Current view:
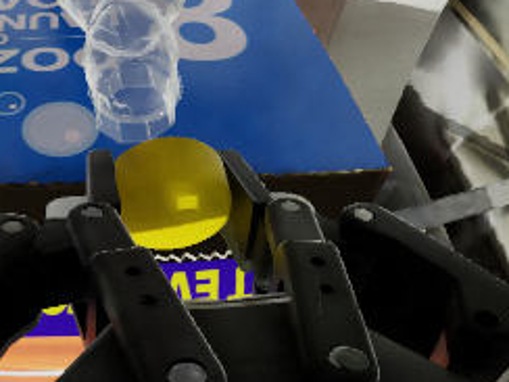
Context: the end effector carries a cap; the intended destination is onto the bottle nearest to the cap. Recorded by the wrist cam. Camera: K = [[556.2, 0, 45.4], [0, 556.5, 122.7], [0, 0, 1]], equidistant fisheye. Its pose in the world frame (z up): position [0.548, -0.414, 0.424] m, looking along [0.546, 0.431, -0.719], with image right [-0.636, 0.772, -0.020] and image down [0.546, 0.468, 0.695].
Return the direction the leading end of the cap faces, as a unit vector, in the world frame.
[0.02, 0.00, -1.00]

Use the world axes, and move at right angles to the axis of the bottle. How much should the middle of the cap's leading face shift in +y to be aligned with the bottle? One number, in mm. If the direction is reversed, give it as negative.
+2.8

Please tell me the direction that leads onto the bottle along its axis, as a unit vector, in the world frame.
[0.00, 0.00, -1.00]

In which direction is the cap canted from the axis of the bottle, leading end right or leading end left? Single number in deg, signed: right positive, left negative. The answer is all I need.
-1

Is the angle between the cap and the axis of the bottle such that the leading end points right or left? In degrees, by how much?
1° left

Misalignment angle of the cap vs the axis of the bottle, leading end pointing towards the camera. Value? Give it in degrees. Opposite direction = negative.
-1

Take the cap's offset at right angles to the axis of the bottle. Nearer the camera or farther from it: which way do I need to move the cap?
Farther from it.

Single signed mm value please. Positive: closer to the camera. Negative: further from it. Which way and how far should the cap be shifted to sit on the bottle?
-8.5

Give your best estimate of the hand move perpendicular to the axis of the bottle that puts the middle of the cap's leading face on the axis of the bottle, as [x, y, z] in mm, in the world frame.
[10.5, 2.8, 0.0]

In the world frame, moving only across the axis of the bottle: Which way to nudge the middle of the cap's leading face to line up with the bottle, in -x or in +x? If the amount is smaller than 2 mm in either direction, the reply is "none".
+x
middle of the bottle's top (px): [135, 115]
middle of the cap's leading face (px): [166, 176]
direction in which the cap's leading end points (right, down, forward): [0.01, -0.68, 0.73]
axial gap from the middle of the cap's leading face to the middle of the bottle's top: 37.2 mm
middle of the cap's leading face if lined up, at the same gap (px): [146, 197]
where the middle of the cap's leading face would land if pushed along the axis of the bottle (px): [151, 94]
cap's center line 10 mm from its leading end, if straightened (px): [170, 203]
